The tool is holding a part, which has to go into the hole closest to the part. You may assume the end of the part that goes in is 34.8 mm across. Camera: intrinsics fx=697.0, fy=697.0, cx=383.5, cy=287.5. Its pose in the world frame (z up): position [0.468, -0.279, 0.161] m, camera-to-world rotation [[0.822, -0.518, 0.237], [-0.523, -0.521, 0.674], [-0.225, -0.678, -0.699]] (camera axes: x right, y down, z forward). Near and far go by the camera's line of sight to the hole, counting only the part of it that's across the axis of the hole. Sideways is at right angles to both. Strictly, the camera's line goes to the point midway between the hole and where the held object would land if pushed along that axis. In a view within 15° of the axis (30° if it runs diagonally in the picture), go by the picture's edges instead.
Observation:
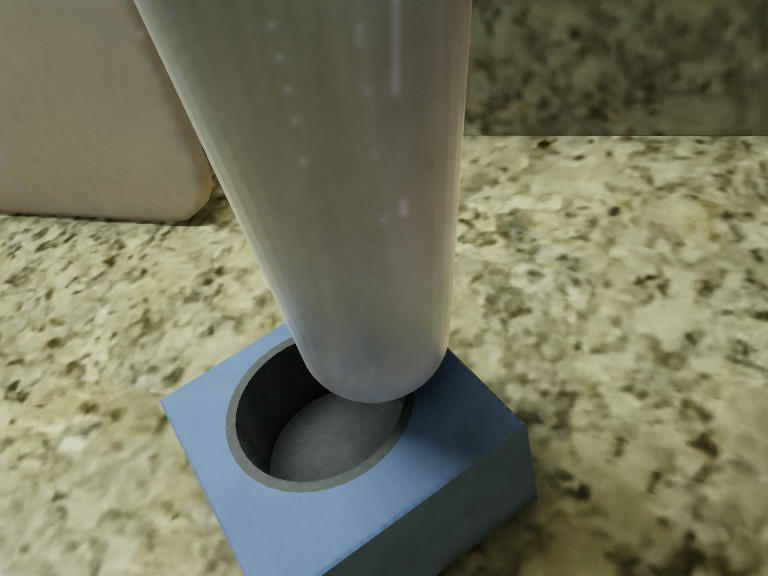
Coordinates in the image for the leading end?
(373, 332)
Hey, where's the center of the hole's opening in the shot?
(318, 401)
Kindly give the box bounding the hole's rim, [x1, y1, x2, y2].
[235, 334, 404, 481]
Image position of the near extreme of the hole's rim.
(345, 472)
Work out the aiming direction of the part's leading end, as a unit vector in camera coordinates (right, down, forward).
[0.07, 0.45, 0.89]
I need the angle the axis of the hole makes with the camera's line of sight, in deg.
39
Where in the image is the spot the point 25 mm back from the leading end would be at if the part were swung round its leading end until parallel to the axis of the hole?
(345, 254)
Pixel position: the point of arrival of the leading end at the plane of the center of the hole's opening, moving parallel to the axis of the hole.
(383, 358)
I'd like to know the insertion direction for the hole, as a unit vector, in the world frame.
[0.00, 0.00, -1.00]
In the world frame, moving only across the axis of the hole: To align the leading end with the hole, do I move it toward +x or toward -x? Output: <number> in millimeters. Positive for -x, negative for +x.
18.5
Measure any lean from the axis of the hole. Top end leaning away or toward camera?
toward
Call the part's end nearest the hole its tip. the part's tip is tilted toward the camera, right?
no
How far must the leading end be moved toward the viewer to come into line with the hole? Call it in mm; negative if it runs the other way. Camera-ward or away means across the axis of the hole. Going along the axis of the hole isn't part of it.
4.0
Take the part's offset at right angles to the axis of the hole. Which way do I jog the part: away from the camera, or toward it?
toward
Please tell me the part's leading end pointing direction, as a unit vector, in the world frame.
[0.03, 0.33, -0.94]
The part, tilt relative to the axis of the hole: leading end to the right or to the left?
left
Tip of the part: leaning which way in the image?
Left
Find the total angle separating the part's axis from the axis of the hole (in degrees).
19
